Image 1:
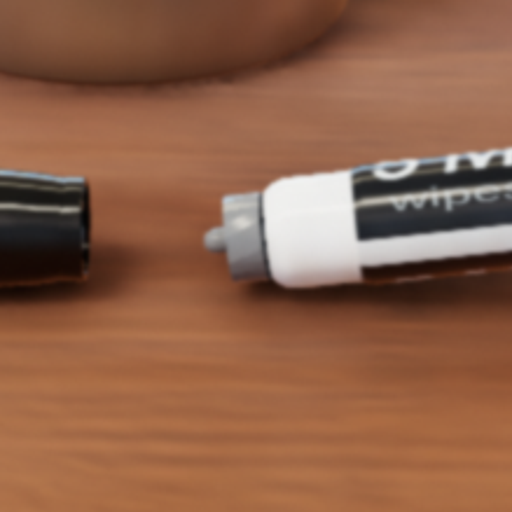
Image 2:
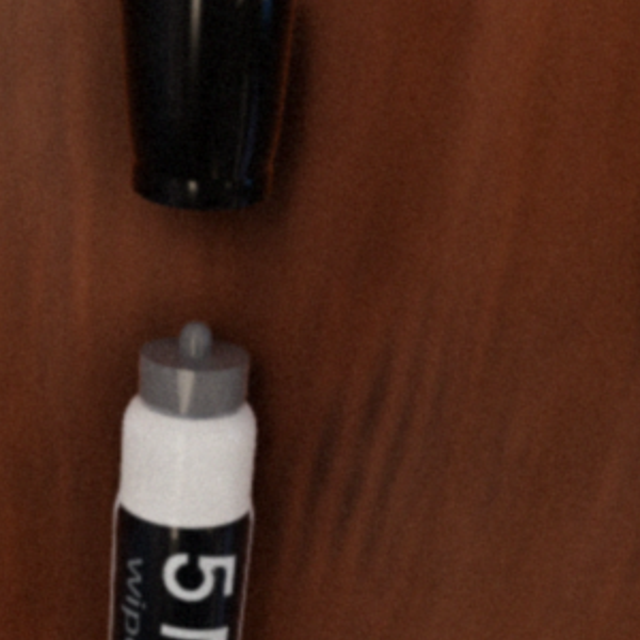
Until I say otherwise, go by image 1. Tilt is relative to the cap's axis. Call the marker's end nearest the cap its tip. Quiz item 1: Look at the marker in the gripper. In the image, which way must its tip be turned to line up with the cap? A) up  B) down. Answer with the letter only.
A
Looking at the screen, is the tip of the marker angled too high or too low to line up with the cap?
Too low
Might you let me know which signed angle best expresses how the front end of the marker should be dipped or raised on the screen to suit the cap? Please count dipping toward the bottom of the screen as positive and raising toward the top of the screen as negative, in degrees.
-7°
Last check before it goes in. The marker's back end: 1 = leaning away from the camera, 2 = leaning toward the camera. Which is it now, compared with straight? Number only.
2
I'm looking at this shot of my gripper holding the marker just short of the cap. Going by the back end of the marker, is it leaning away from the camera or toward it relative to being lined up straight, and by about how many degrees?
Toward the camera, 6°
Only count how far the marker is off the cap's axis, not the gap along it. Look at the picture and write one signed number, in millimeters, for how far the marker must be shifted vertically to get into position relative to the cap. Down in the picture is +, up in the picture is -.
-1.7 mm
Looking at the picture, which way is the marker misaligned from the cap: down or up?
Down
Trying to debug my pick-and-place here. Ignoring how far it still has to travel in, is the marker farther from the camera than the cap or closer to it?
Farther
